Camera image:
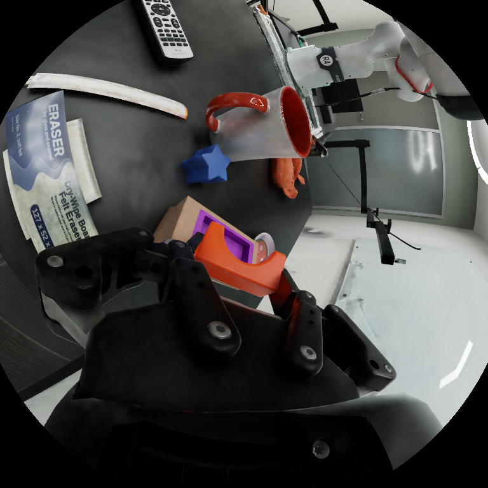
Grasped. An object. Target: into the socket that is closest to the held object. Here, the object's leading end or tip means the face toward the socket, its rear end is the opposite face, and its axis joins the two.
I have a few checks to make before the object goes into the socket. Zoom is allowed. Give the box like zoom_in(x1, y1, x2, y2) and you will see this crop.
zoom_in(120, 180, 330, 390)
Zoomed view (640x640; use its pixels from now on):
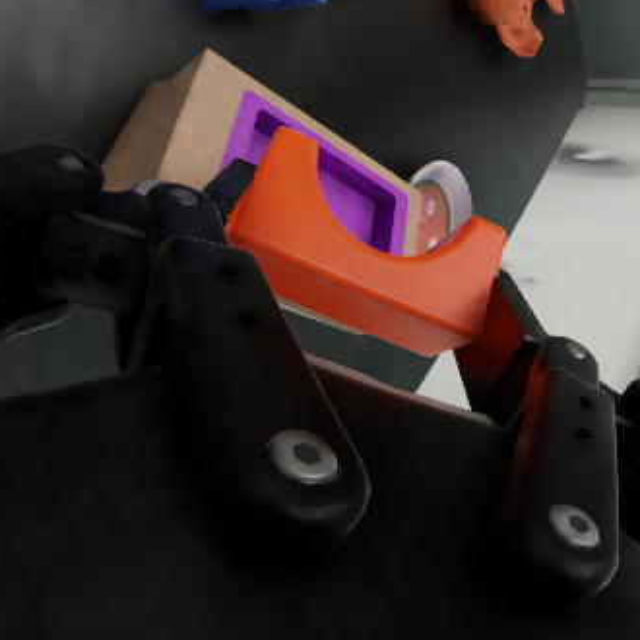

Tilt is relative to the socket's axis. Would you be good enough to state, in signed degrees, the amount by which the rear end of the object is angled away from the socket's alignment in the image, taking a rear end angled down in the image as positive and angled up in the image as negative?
-14°

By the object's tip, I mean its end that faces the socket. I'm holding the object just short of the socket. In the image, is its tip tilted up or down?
Down

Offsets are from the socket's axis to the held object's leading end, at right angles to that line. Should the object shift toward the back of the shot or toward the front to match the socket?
Toward the back

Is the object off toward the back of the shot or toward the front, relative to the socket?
Toward the front

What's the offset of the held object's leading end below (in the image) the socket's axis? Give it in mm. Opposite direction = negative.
21.3

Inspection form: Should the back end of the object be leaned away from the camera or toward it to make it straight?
The back end should be leaned 24° away from the camera.

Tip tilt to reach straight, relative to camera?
24° toward the camera.

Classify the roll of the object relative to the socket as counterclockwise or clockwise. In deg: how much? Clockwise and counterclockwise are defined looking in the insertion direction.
10 deg clockwise

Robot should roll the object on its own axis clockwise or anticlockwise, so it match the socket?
anticlockwise

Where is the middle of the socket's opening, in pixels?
[325, 198]

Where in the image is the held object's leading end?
[344, 267]

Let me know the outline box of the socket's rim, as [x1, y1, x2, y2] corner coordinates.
[232, 106, 396, 280]

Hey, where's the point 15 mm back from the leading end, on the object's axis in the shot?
[361, 250]

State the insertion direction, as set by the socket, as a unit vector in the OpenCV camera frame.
[-0.72, 0.26, 0.64]

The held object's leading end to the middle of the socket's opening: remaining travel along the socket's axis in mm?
26.1 mm

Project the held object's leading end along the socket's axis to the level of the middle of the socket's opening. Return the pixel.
[284, 283]

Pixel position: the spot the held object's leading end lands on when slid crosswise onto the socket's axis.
[382, 175]
